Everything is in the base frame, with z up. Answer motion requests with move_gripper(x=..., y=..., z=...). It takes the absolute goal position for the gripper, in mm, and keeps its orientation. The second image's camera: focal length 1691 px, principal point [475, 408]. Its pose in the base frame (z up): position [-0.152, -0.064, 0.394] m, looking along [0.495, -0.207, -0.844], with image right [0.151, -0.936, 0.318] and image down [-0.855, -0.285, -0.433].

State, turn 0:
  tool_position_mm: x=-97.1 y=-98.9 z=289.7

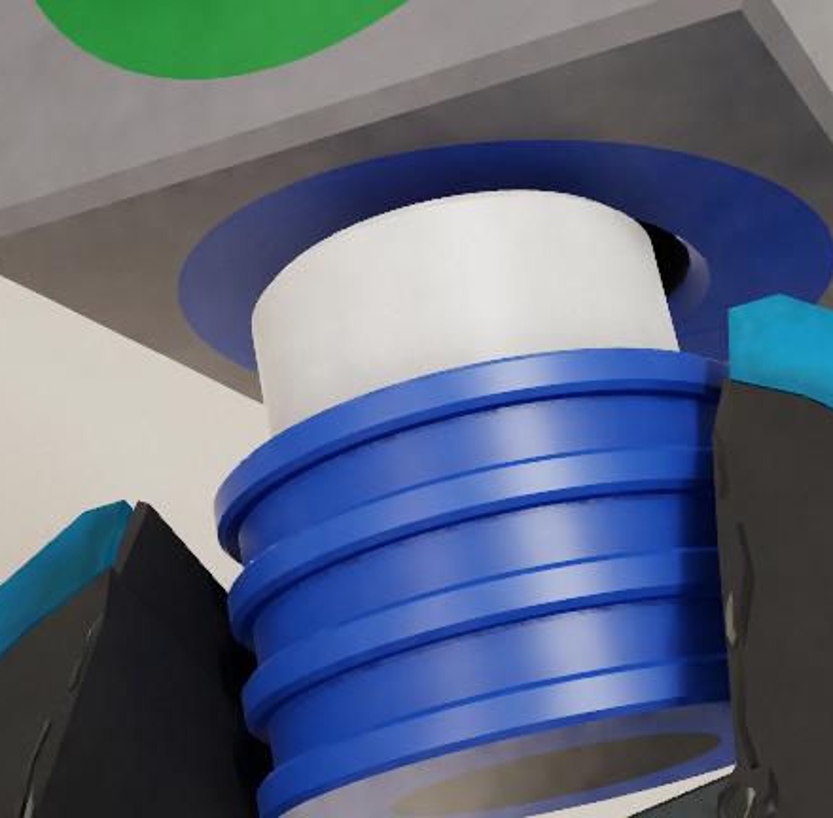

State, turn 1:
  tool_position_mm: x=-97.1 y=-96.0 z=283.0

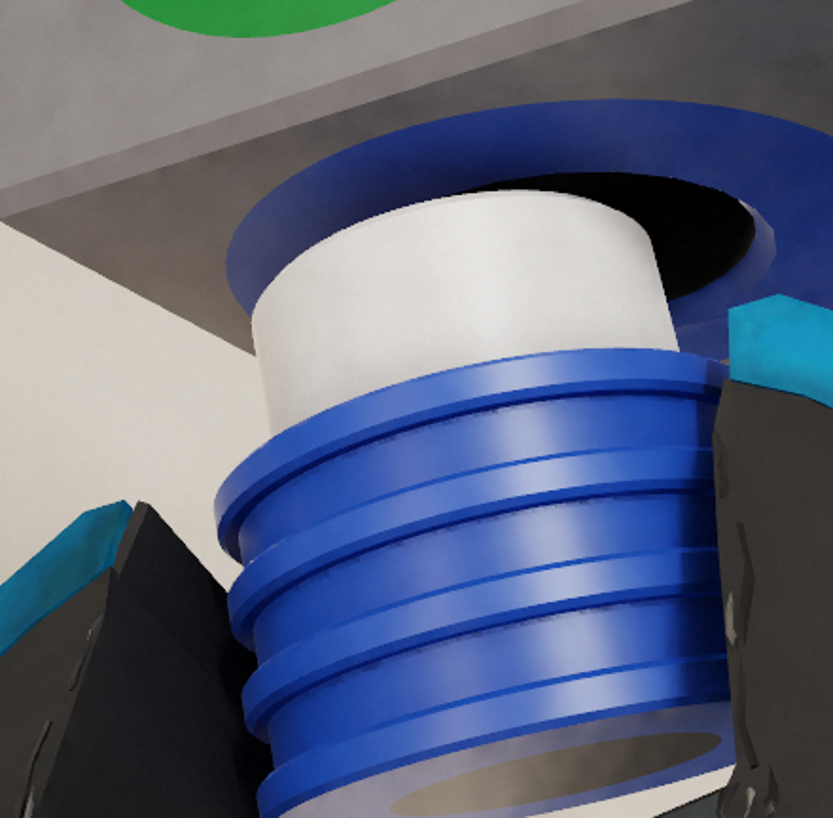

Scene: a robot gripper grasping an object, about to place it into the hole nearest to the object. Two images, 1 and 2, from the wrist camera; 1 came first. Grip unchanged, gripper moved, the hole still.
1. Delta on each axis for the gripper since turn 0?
x=0.0 y=2.9 z=-6.7
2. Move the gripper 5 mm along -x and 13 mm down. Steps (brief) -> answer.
Now at x=-97.1 y=-96.0 z=283.0
Move by x=-5.0 y=0.0 z=-13.0
x: -97.1 - 5.0 = -102.1
y: -96.0 + 0.0 = -96.0
z: 283.0 - 13.0 = 270.0
So: move_gripper(x=-102.1, y=-96.0, z=270.0)
